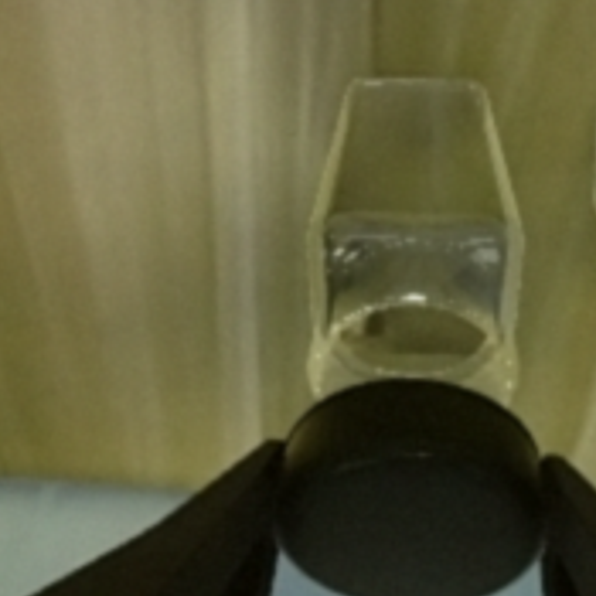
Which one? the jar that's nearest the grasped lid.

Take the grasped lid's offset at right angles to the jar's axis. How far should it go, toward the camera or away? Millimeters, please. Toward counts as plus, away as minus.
+9.9 mm
